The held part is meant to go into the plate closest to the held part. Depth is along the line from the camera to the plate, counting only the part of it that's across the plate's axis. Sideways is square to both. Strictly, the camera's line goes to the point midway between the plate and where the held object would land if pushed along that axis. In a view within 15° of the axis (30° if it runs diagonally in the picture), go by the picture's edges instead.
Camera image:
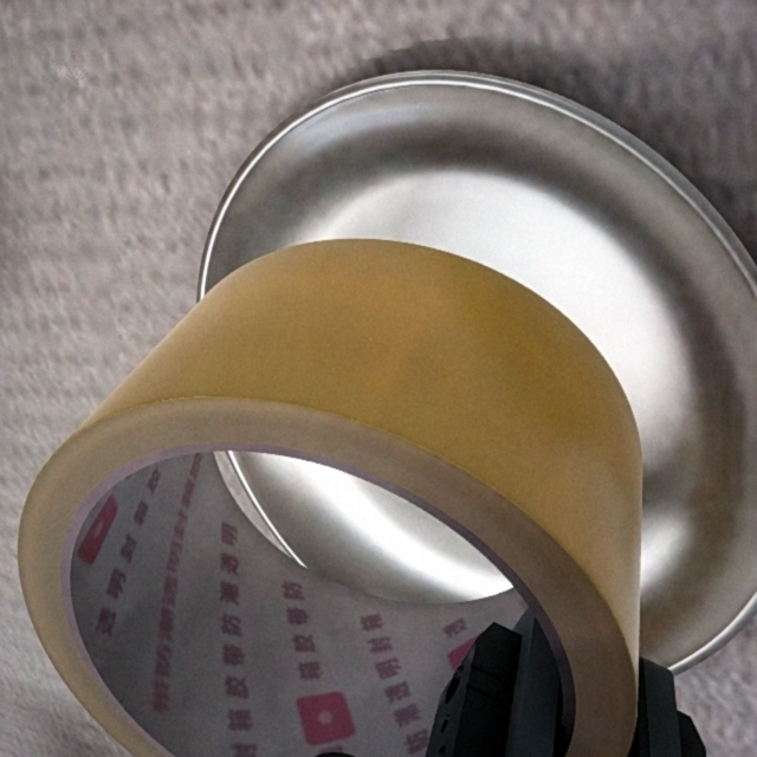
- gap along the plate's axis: 20.8 mm

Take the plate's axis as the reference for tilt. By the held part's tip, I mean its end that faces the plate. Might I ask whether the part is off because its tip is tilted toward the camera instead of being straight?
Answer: No
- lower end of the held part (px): (390, 457)
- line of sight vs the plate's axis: 39 degrees
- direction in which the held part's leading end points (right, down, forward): [0.25, -0.50, 0.83]

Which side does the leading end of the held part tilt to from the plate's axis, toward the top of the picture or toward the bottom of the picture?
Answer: up
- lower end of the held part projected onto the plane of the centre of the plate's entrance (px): (442, 413)
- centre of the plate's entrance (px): (446, 419)
